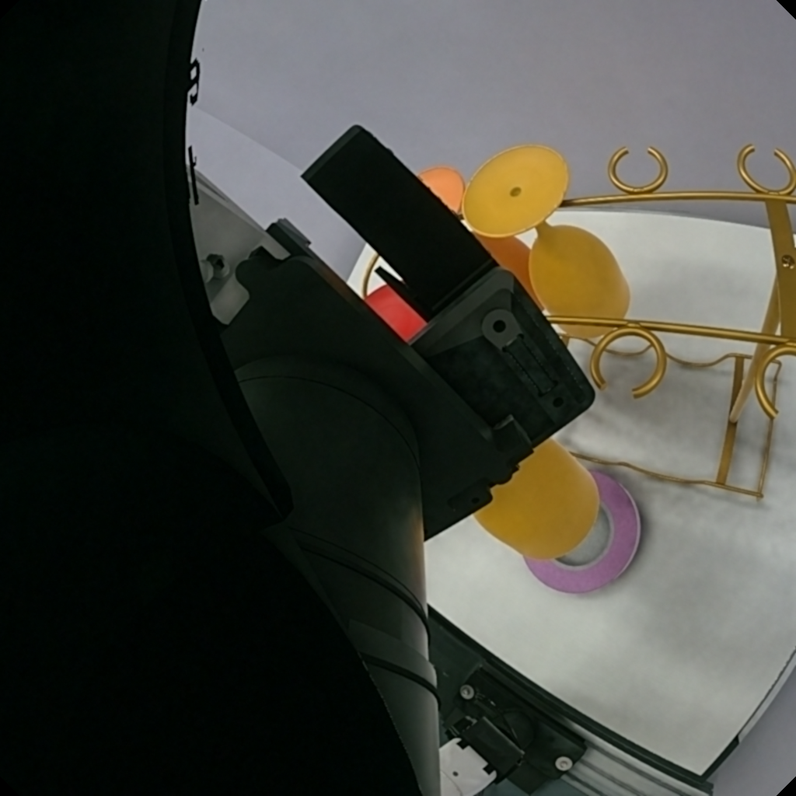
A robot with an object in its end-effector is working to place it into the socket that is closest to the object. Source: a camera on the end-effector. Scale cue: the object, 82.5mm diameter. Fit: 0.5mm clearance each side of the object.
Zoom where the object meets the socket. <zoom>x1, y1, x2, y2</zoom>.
<zoom>440, 400, 700, 660</zoom>
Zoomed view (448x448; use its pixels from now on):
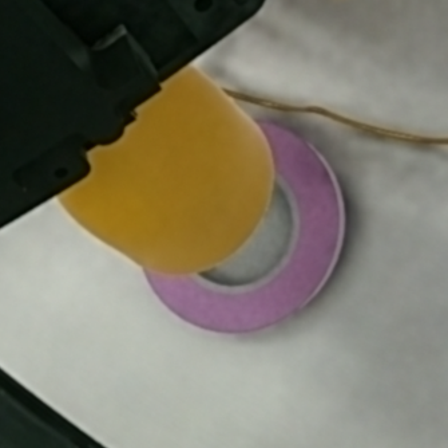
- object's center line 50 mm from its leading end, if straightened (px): (145, 178)
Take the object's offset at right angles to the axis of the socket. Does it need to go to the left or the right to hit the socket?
left
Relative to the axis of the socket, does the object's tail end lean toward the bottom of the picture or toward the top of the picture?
up
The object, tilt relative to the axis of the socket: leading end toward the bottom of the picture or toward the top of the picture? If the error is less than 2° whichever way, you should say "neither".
down
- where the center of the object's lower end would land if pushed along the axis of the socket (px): (265, 198)
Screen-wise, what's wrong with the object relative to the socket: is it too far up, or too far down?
It's too far up on the screen.
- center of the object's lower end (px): (187, 186)
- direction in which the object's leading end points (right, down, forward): [0.68, 0.53, 0.51]
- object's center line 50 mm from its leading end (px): (137, 145)
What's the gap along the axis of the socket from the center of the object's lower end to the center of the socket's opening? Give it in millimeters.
Can't tell exactly when looking along the axis: about 152 to 200 mm. A look from the side would settle it.
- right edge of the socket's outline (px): (292, 216)
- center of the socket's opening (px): (233, 226)
